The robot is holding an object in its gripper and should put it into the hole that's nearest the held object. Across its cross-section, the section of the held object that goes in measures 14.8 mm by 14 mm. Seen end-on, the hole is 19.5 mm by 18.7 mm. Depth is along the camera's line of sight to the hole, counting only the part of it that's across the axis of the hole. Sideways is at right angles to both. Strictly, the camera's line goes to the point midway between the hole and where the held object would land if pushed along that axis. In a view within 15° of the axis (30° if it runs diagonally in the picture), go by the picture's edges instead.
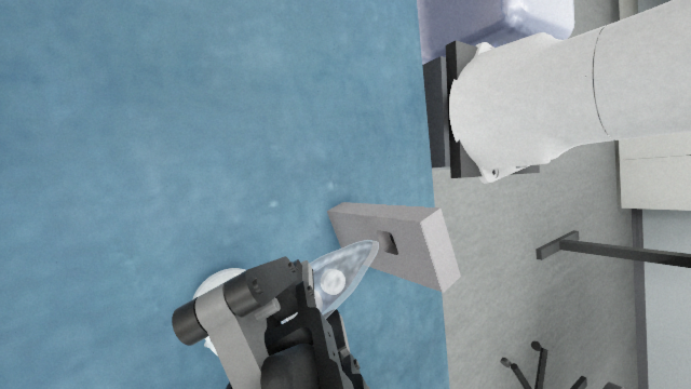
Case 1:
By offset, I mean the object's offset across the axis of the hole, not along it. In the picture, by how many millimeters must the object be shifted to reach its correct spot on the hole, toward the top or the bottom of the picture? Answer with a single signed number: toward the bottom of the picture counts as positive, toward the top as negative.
+5 mm

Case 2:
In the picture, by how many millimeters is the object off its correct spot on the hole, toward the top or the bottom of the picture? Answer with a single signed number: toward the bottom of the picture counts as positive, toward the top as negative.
-5 mm

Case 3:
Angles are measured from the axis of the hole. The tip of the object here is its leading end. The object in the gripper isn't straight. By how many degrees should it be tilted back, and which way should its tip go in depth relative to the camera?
4°, tip away from the camera

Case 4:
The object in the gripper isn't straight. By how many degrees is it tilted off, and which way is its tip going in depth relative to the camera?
4°, tip toward the camera

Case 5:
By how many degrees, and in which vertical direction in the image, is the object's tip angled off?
5° up

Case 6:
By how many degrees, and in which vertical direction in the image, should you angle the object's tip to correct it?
5° down
